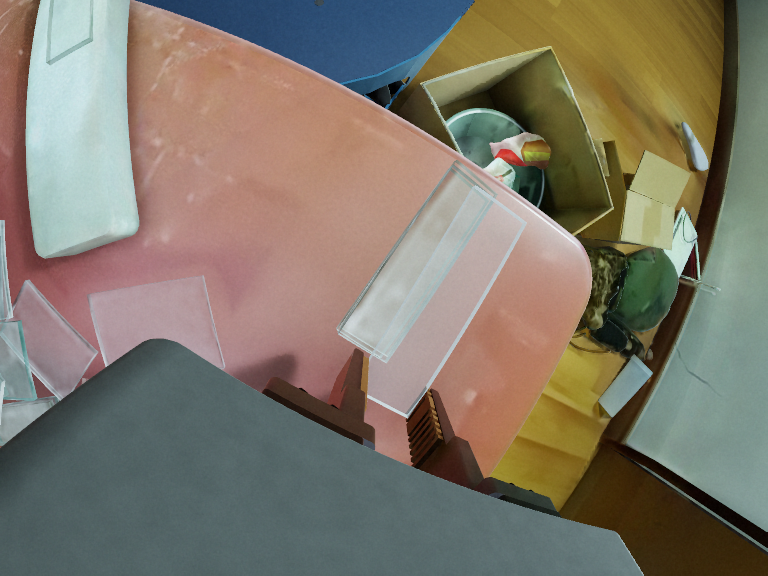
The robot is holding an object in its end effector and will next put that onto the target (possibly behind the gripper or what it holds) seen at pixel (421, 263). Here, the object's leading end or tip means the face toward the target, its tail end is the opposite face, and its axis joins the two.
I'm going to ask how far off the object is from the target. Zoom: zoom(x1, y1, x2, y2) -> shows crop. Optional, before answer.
zoom(180, 70, 640, 530)
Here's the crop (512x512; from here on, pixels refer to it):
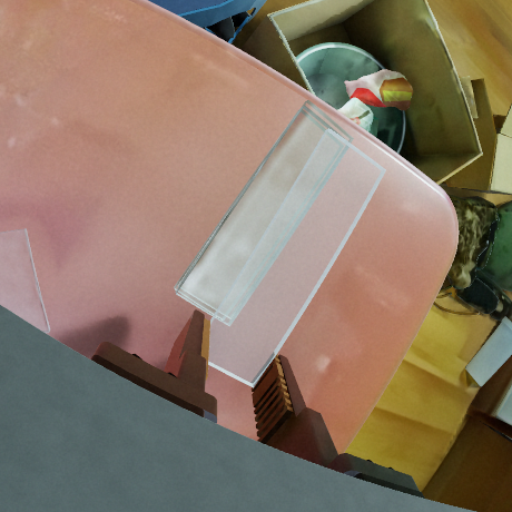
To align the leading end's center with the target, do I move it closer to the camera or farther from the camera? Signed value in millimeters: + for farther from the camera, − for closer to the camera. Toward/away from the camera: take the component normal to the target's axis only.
-9
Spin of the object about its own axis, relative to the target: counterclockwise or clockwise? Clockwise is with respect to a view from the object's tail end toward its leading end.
Counterclockwise
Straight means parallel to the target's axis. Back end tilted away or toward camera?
toward
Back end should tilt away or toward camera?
away
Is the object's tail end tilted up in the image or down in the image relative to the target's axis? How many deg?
Up, 0.8°
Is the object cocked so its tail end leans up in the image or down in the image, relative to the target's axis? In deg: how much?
Up, 0.8°
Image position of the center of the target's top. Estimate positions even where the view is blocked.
(268, 215)
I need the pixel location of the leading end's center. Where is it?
(290, 259)
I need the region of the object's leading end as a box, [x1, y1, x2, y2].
[190, 130, 381, 383]
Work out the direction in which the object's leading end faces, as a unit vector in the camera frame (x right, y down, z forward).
[-0.11, -0.09, 0.99]
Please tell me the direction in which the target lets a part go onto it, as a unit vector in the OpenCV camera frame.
[-0.21, -0.14, 0.97]
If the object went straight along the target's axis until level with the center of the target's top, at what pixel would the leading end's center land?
(276, 252)
